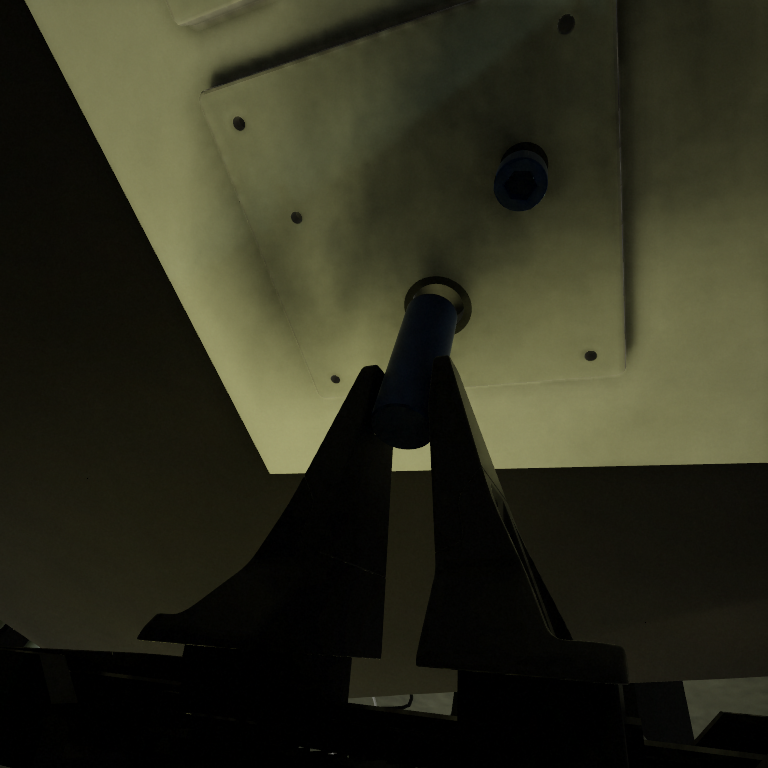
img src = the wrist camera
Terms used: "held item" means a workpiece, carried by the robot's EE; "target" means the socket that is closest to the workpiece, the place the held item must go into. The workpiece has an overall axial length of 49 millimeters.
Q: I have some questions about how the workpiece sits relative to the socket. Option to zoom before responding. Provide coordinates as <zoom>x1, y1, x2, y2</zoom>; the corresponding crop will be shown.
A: <zoom>320, 250, 550, 480</zoom>
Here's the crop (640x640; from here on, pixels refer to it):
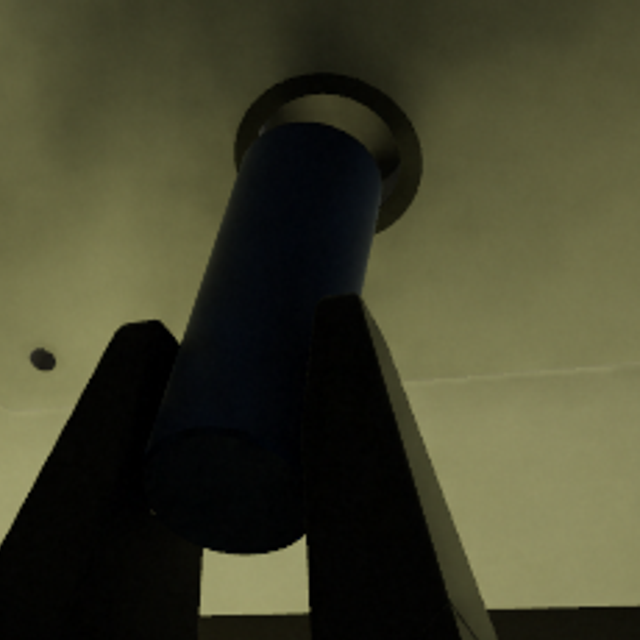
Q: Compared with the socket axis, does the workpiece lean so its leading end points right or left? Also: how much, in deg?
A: Left, 3°
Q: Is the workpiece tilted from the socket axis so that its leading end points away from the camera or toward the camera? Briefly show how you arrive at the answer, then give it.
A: Leading end at (310, 181)
30 mm back along its center line: (264, 355)
If it were straight, that would be at (257, 328)
The difference has a component of 23.9 px away from the camera
At about 8.35 px/mm, that's 23.9 / 8.35 = 2.9 mm
Its rear end leans asin(2.9 / 30) = 6° that way, so its leading end points toward the camera
Final answer: Toward
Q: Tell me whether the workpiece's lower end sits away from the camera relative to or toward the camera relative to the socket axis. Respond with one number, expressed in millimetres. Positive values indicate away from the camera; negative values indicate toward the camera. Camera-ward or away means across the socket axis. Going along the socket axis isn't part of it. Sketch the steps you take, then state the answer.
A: Leading end at (310, 181), socket at (326, 161)
Gap along the axis ≈ 8.3 mm
Pushed straight in, it lands at (322, 147)
Its miss has a component of 12.4 px toward the camera
Scale that way ≈ 7.62 px/mm
Offset = 12.4 / 7.62 = 1.6 mm
Final answer: -1.6
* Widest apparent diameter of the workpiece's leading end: 144 px
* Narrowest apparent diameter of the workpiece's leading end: 118 px
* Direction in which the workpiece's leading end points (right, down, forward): [0.22, -0.66, 0.72]
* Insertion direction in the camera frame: [0.24, -0.58, 0.78]
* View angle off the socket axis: 29°
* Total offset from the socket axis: 1.9 mm
